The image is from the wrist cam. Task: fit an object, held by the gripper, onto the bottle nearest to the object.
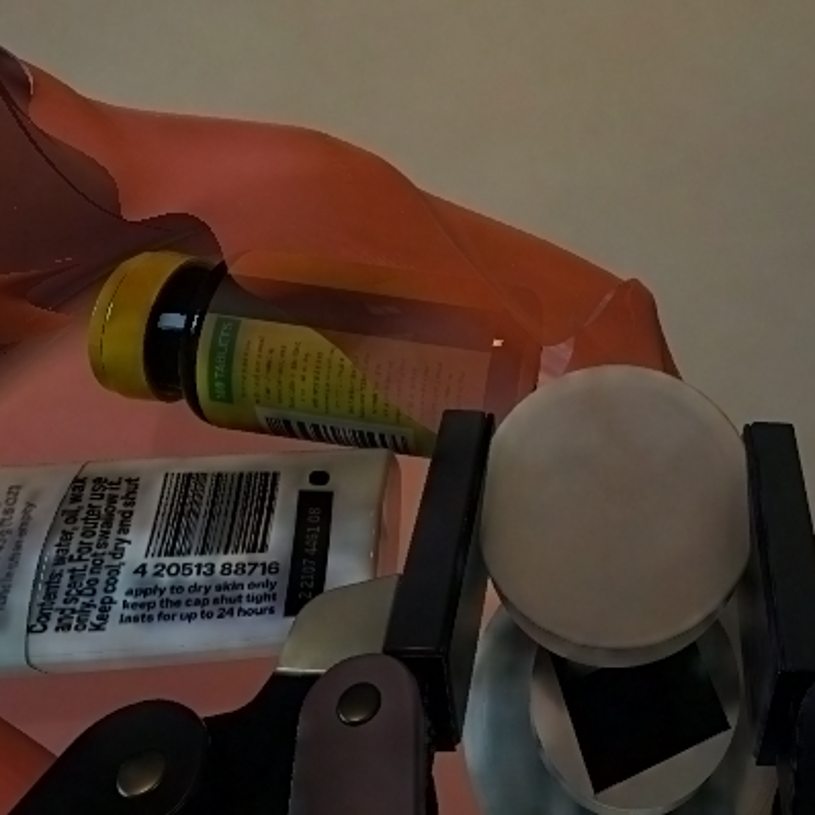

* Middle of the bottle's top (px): (635, 682)
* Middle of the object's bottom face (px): (615, 521)
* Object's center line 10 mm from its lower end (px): (617, 498)
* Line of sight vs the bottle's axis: 8°
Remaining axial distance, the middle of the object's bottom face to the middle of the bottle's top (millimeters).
Hard to tell when looking along the axis: probably 7 to 22 mm. A side view would help.
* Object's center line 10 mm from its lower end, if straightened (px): (618, 499)
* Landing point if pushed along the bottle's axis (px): (613, 543)
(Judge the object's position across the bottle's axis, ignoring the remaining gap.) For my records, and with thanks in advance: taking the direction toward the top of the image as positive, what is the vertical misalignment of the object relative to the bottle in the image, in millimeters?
+19.8 mm
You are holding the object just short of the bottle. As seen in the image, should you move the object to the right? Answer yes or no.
Yes
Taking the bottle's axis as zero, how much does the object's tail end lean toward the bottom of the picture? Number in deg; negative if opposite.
-1
